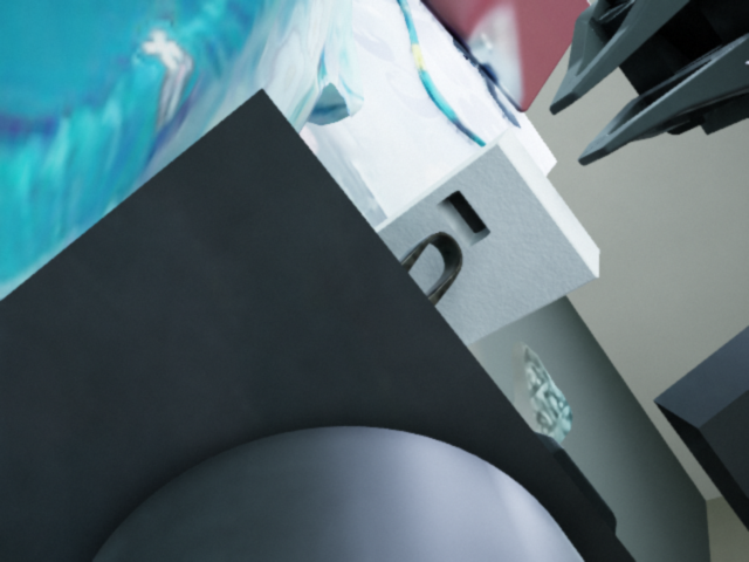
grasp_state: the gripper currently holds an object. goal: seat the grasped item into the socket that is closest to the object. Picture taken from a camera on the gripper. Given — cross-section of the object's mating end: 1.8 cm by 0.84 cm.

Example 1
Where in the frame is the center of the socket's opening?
(463, 219)
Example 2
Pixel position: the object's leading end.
(448, 244)
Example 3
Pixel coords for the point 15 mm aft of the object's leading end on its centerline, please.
(427, 268)
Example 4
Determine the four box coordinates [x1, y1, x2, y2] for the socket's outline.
[434, 189, 491, 248]
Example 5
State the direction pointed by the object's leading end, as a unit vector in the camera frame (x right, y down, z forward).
[0.54, -0.57, 0.62]
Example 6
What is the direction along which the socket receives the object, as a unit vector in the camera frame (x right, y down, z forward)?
[0.34, -0.42, 0.84]
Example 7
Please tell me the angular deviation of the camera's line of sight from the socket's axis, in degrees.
23
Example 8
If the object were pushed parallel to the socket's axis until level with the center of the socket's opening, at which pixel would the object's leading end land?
(463, 221)
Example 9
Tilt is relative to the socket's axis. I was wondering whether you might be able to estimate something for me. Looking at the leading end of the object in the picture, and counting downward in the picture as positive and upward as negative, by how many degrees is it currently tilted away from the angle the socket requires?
-14°
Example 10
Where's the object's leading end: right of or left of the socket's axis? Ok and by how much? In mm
0.2 mm right
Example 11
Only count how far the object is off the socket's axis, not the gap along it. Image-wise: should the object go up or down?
Up
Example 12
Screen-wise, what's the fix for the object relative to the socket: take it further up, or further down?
Take it further up on the screen.
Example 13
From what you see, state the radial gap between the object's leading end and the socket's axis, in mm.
0.8
